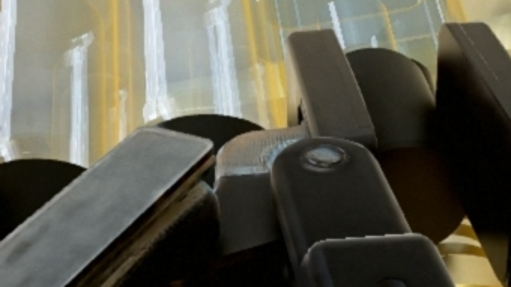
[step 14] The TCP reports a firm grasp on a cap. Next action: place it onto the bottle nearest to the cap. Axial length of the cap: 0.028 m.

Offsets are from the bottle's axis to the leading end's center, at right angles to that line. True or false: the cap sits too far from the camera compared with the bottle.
False

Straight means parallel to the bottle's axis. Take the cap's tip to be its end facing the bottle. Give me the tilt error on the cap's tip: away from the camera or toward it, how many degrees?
Away from the camera, 17.2°

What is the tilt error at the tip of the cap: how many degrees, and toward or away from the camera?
17.2° away from the camera

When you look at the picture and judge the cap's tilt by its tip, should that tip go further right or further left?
The tip should go further right.

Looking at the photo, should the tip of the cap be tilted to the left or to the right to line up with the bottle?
To the right.
